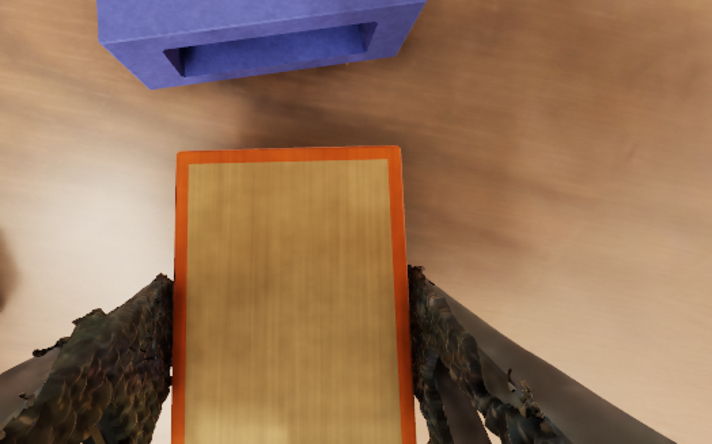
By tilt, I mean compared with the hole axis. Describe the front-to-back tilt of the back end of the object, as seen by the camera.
Leaning away from the camera
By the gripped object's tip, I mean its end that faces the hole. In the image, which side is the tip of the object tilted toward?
Right
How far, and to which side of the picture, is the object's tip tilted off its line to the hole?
7° to the right
